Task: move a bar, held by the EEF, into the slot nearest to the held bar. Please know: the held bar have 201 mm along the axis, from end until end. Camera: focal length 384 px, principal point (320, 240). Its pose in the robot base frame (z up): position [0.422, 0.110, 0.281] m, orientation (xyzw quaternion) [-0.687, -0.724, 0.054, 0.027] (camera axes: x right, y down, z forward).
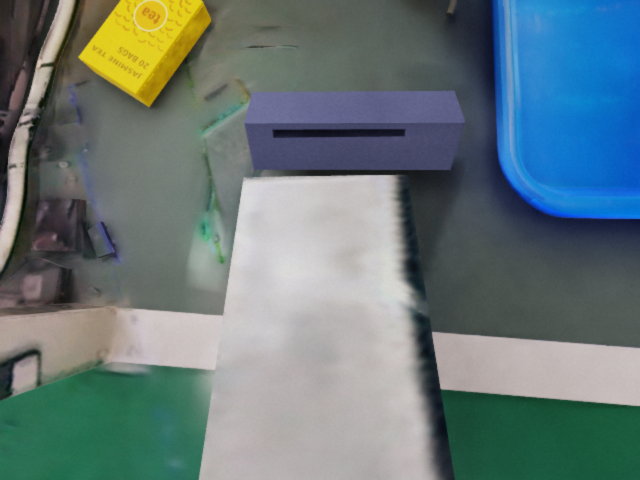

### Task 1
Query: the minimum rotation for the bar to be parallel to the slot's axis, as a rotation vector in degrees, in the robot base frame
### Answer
[1, -7, -1]

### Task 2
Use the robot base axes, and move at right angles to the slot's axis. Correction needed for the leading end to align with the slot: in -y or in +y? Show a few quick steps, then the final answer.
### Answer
Move right ≈ 6.7 mm, along [-0.03, 1.00, -0.01]
Move away from the camera ≈ 12.4 mm, along [0.54, 0.01, -0.84]
y: 6.7 × 1.0 + 12.4 × 0.01 = 6.8 mm
Final answer: +y

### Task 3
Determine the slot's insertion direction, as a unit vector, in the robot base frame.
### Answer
[-0.84, -0.03, -0.54]

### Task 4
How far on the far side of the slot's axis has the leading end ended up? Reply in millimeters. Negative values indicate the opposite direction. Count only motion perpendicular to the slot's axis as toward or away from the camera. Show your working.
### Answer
Leading end at (325, 179), slot at (338, 133)
Gap along the axis ≈ 54.5 mm
Pushed straight in, it lands at (327, 115)
Its miss has a component of 18.3 px toward the camera
Scale that way ≈ 1.47 px/mm
Offset = 18.3 / 1.47 = 12.4 mm
Final answer: -12.4

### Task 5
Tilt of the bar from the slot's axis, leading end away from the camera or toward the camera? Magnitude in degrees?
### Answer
Toward, 7°

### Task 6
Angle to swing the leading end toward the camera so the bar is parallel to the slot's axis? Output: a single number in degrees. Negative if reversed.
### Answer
-7

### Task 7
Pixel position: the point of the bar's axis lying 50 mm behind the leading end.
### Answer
(325, 270)

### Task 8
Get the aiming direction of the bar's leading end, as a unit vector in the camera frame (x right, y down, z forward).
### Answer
[0.01, -0.84, 0.54]

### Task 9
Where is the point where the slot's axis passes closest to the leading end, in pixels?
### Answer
(338, 197)
